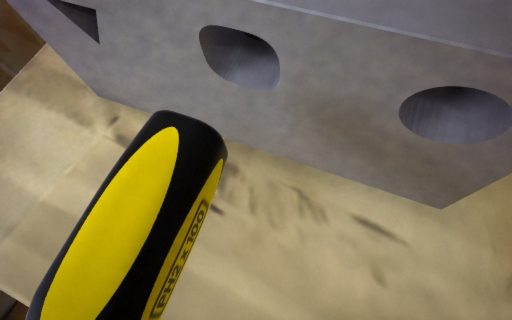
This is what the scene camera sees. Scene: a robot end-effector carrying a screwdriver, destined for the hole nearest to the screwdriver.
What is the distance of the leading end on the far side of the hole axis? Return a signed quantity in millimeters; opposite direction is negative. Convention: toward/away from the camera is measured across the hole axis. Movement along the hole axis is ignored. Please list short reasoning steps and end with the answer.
Leading end at (196,128), hole at (240,61)
Gap along the axis ≈ 28.9 mm
Pushed straight in, it lands at (234,53)
Its miss has a component of 3.9 px to the near side
Scale that way ≈ 1.75 px/mm
Offset = 3.9 / 1.75 = 2.2 mm
Final answer: -2.2
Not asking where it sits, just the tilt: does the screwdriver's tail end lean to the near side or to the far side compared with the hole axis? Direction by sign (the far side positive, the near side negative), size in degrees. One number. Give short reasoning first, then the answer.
If it were straight, the screwdriver would be seen about 70° from end-on
It's seen about 70° from end-on
Its tail end leans 70 - 70 = 0°
Final answer: 0
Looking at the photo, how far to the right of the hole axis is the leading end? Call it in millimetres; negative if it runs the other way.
-2.7
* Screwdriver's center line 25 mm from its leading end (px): (155,205)
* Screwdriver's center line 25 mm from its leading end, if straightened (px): (156,205)
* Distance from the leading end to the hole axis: 3.5 mm
